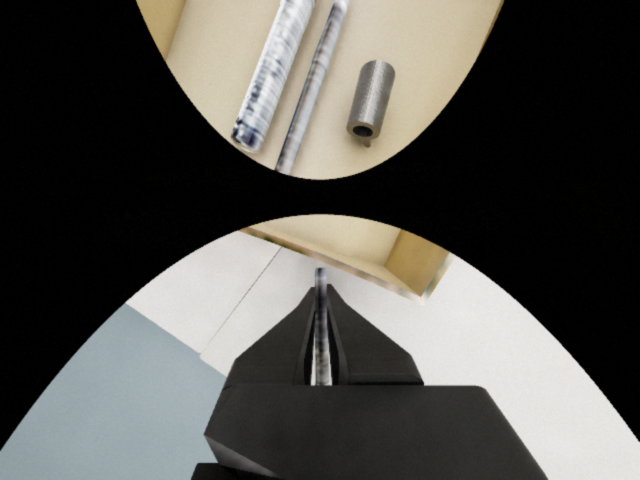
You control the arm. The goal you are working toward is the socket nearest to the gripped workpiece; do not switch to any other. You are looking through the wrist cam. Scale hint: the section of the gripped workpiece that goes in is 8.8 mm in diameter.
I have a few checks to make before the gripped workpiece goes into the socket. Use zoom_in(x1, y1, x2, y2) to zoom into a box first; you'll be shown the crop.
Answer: zoom_in(220, 70, 490, 340)
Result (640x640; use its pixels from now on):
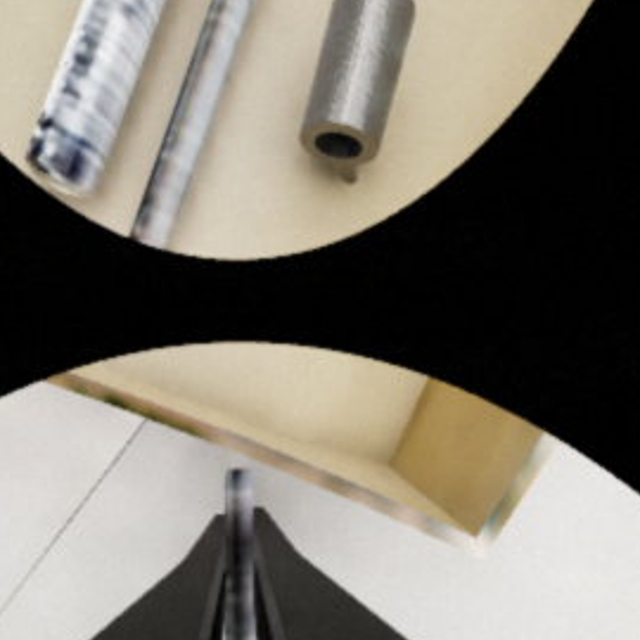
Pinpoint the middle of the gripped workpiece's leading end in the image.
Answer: (238, 468)
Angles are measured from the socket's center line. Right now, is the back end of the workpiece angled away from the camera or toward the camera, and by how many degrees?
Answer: Toward the camera, 3 degrees
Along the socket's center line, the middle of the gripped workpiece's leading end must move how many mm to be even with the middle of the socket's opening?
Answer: 95.9 mm
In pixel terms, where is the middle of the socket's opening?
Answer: (338, 145)
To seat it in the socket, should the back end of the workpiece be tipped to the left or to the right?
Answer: left
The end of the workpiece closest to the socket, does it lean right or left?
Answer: It leans left.
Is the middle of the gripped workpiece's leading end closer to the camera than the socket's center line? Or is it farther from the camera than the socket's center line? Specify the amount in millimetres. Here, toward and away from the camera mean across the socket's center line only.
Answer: closer, 7.7 mm
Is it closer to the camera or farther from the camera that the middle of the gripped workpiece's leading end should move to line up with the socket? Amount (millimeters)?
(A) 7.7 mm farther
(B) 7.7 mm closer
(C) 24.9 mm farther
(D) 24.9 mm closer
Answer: A
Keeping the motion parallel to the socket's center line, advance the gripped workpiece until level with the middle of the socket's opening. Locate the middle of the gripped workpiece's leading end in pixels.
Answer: (324, 128)
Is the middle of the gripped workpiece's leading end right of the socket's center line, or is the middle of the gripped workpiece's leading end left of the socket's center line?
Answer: left
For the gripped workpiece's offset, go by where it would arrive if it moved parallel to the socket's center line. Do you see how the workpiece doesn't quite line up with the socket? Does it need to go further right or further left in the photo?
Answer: It needs to go further right.
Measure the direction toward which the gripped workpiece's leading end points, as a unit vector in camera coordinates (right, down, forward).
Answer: [-0.02, -1.00, -0.02]
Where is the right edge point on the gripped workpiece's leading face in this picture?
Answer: (251, 468)
